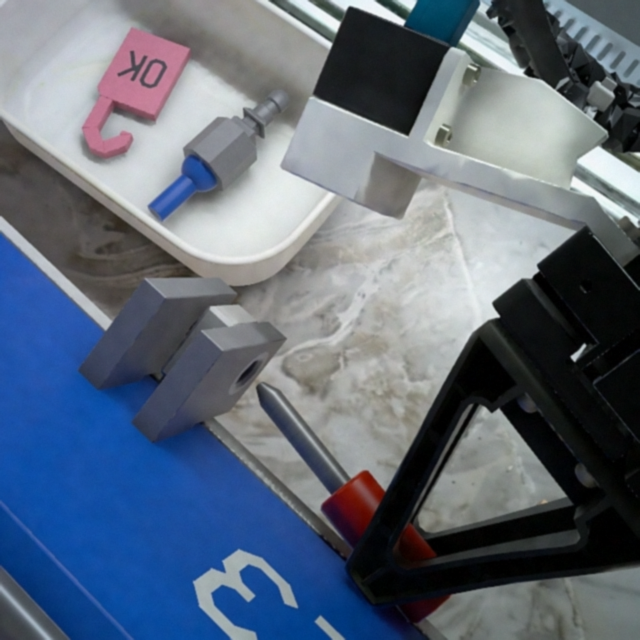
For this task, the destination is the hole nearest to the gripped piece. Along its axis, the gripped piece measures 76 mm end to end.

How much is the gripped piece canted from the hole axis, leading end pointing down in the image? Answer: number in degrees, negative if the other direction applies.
-8
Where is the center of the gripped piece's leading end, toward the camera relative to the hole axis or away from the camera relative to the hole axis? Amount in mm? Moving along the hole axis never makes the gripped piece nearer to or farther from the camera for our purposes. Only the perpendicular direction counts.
Toward, 1.0 mm
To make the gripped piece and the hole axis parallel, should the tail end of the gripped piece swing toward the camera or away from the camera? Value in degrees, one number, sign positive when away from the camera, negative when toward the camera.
-2
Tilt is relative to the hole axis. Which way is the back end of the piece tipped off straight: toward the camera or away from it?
The back end is tipped away from the camera.
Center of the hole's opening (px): (248, 373)
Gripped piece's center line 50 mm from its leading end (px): (373, 527)
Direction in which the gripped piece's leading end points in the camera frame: [-0.63, -0.76, 0.18]
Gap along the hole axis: 4.6 mm
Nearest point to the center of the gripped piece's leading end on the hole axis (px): (260, 384)
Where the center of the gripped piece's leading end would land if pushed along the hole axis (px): (247, 373)
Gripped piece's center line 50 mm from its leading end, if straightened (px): (393, 508)
